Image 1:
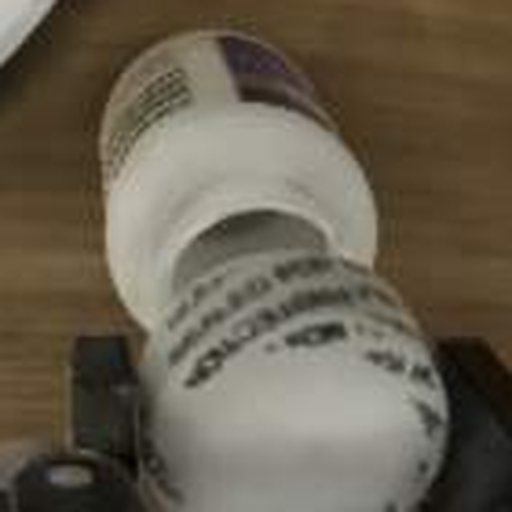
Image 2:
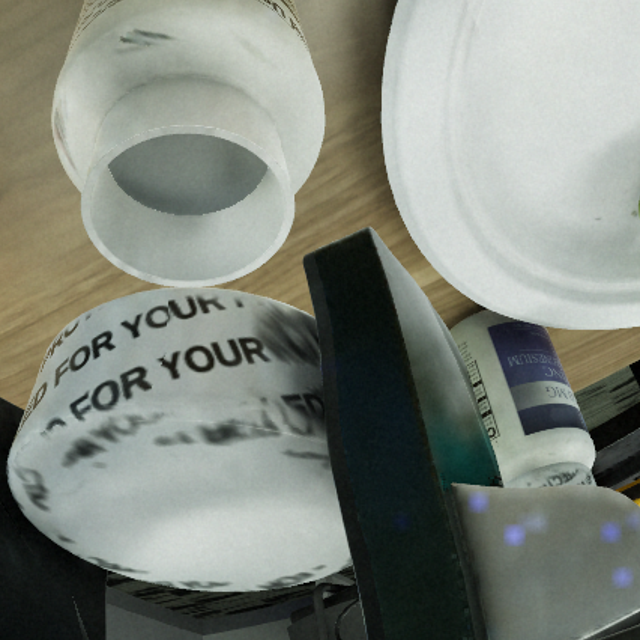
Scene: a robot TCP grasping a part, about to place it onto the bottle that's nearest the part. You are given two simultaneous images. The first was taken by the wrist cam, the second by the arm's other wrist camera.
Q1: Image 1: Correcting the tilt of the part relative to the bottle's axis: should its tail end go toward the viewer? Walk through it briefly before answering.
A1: If it were straight, the part would be seen about 29° from end-on
It's seen about 37° from end-on
Its tail end leans 37 - 29 = 8° away from the viewer, so its leading end points toward the viewer
Answer: yes
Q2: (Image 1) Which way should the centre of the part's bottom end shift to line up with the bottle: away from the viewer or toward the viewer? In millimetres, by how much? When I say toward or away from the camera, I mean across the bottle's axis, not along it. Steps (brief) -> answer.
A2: Image 1: leading end at (281, 369), bottle at (259, 295)
Image 2: leading end at (211, 399), bottle at (188, 214)
Let g be the gap along the axis, d the offset away from image 1's camera, and s the offset to the right in image 1
s ≈ 0.0 mm
In image 1 it looks 10.2 mm out along the axis: 0.44 g + 0.9 d = 10.2
In image 2 it looks 21.2 mm out along the axis: 0.66 g - 0.42 d + 0.62 s = 21.2
Solving: g = 30.0 mm, d = -3.3 mm
Answer: away, 3.3 mm
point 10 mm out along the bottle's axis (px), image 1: (268, 324)
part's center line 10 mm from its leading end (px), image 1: (293, 416)
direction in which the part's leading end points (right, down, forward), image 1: [-0.01, -0.54, 0.84]
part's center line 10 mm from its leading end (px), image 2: (204, 471)
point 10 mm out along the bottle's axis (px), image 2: (187, 264)
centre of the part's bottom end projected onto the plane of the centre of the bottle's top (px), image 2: (206, 224)
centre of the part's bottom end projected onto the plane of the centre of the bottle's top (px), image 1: (253, 277)
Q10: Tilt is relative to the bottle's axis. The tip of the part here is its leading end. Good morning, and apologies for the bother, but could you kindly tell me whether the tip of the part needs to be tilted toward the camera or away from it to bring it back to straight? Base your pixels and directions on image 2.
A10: Toward
